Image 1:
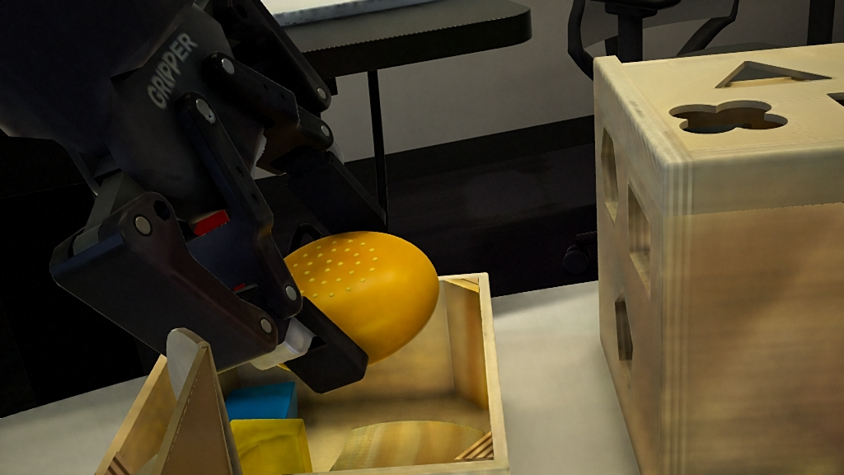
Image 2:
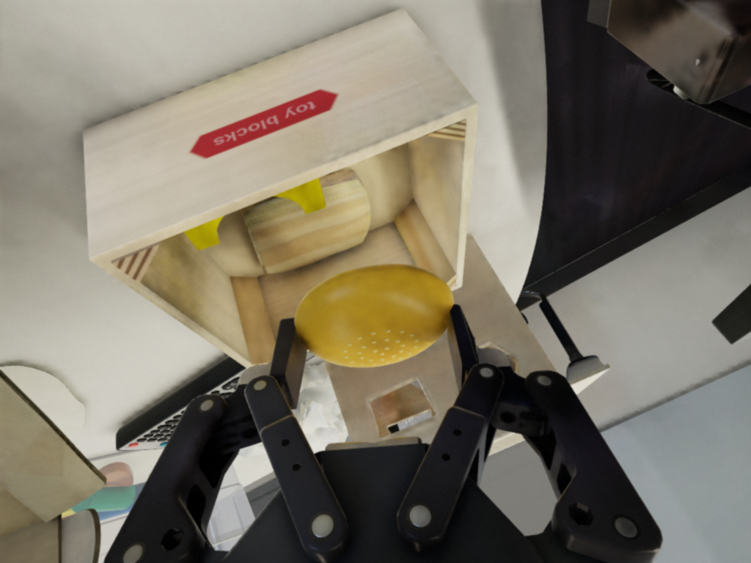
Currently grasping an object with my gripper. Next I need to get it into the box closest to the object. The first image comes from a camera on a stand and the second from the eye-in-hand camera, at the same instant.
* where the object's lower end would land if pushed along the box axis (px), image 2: (361, 280)
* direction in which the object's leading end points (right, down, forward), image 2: [-0.16, -0.81, 0.56]
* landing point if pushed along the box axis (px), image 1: (353, 347)
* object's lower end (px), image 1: (347, 310)
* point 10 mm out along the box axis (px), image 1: (315, 341)
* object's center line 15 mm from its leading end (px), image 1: (337, 279)
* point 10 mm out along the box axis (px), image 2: (342, 295)

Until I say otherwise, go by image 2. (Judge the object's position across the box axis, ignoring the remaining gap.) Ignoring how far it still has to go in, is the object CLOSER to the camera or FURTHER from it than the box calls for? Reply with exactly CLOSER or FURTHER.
FURTHER

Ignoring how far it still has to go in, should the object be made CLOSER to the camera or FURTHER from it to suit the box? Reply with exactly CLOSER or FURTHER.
CLOSER

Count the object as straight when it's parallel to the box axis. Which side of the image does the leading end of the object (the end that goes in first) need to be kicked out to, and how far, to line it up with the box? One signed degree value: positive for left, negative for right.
11°

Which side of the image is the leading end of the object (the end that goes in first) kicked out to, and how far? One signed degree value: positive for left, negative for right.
-11°
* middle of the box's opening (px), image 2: (335, 277)
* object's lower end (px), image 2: (373, 308)

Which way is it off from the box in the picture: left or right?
Right
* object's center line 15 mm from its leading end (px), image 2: (379, 337)

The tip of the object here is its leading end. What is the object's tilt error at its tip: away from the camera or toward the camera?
The tip is off by 6° away from the camera.

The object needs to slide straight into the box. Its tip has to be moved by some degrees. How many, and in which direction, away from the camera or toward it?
6 degrees, toward the camera.
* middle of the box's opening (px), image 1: (319, 365)

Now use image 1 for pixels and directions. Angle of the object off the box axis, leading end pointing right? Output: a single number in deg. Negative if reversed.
+8

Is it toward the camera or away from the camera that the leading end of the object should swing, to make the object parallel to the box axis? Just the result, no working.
toward
